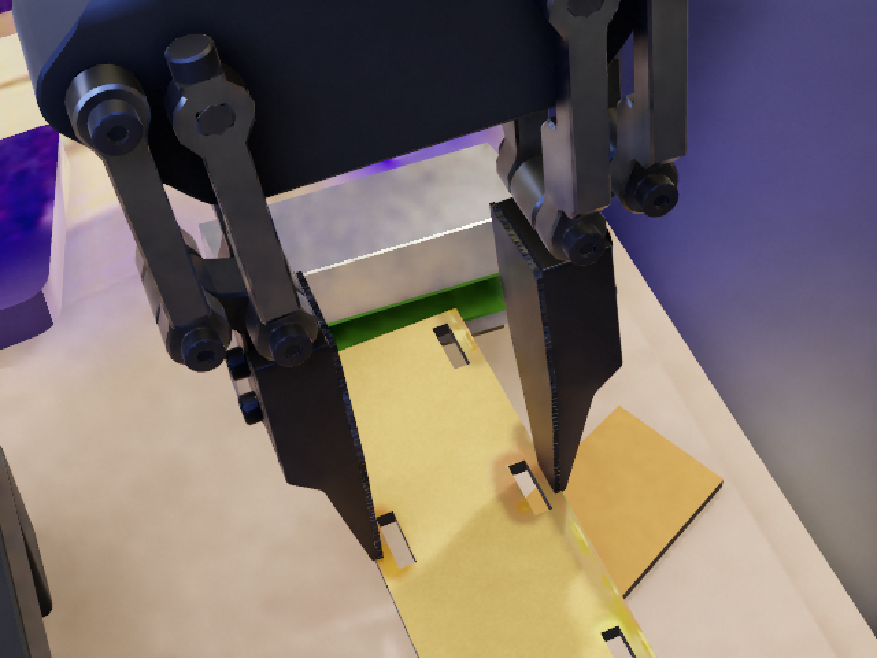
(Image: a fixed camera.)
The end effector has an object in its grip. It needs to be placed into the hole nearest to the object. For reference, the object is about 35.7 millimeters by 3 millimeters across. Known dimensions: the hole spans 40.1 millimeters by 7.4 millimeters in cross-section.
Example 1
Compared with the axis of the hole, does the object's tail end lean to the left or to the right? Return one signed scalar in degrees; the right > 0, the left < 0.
4

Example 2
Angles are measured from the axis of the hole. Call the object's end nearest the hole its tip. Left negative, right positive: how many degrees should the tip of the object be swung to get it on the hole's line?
4°

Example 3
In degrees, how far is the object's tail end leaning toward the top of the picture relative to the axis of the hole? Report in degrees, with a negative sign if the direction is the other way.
-14

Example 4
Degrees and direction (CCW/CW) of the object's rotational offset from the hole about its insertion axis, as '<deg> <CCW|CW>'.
4 CCW

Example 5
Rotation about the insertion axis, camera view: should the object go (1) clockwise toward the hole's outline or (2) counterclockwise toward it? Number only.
1

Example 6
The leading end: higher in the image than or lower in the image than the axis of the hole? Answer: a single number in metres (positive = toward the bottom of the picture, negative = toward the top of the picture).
0.0030

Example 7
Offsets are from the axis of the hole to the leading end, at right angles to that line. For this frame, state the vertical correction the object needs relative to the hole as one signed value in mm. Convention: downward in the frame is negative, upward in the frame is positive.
+3.0 mm

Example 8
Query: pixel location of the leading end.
[375, 343]

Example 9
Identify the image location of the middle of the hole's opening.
[413, 317]

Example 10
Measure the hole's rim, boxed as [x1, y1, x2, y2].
[315, 274, 507, 361]

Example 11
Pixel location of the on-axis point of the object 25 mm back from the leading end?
[416, 423]

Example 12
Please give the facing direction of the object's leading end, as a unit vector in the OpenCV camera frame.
[-0.34, -0.61, 0.72]

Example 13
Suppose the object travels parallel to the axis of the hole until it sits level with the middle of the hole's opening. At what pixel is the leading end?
[371, 336]

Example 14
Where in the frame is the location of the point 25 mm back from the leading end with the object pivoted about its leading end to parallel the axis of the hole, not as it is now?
[409, 398]

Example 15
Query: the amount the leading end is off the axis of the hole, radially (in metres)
0.0094
